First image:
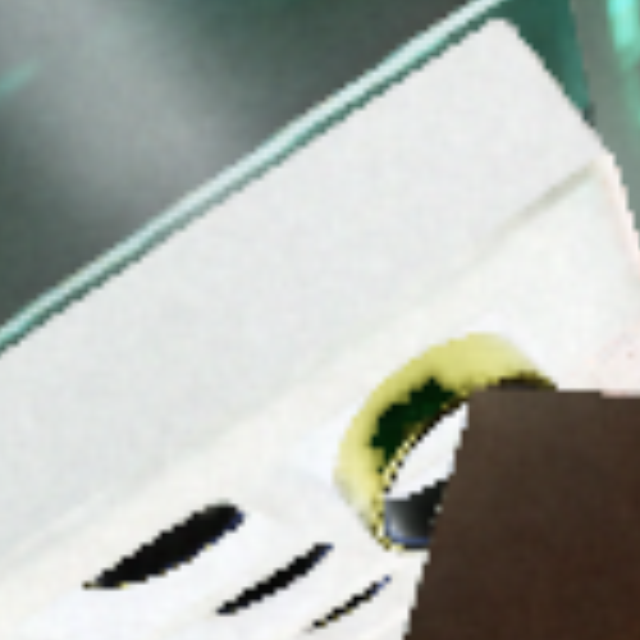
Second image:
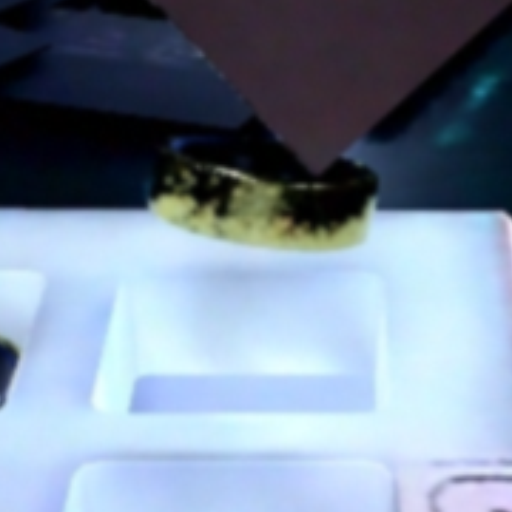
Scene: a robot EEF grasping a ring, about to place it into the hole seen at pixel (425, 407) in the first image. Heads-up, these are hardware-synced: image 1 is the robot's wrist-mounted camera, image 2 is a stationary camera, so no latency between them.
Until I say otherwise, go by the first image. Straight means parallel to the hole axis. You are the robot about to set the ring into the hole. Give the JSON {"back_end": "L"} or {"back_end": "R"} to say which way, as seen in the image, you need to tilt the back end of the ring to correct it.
{"back_end": "L"}
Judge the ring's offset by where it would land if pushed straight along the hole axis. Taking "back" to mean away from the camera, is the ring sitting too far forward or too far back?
too far forward
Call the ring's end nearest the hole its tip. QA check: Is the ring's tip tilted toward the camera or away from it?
The tip is tilted 15.5° away from the camera.
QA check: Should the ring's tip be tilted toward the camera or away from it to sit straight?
The tip should be tilted 15.5° toward the camera.
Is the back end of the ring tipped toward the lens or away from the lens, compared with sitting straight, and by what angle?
Toward the lens, 15.5°
